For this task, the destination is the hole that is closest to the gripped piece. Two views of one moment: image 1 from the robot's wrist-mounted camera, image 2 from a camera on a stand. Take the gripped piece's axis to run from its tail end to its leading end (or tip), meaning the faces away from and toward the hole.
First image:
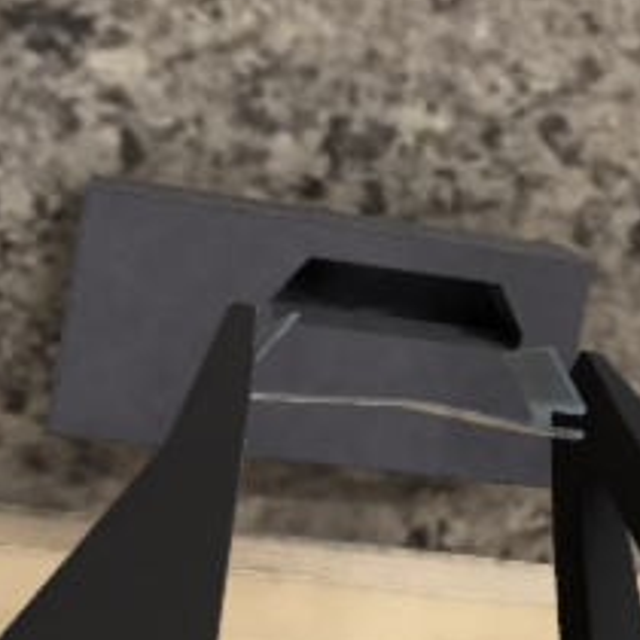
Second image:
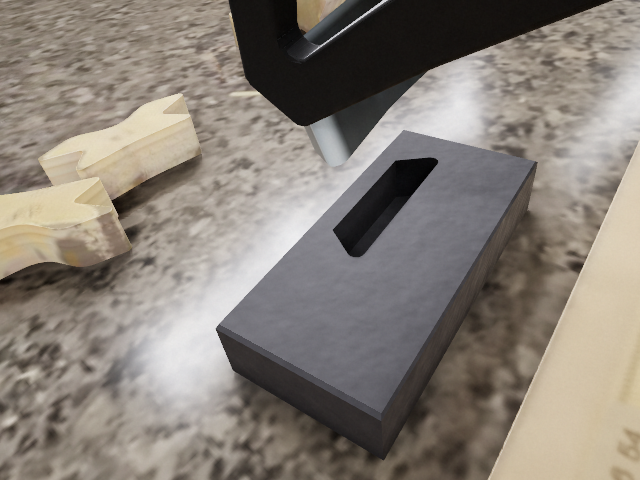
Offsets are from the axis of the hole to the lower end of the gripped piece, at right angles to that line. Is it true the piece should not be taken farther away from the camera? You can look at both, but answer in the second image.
No
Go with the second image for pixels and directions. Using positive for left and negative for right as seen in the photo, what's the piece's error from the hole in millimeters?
+1.1 mm
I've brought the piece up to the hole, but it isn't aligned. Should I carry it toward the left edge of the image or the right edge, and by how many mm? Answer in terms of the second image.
The right edge, 1.1 mm
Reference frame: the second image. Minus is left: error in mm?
-1.1 mm
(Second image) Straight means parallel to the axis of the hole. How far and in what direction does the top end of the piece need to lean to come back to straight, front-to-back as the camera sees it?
7° toward the camera
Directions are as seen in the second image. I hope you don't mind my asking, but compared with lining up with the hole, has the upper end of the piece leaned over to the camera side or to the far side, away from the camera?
Far side
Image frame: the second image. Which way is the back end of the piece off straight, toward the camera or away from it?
Away from the camera, by 7°.
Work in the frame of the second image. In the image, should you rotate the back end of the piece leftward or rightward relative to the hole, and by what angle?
Rightward, 16°
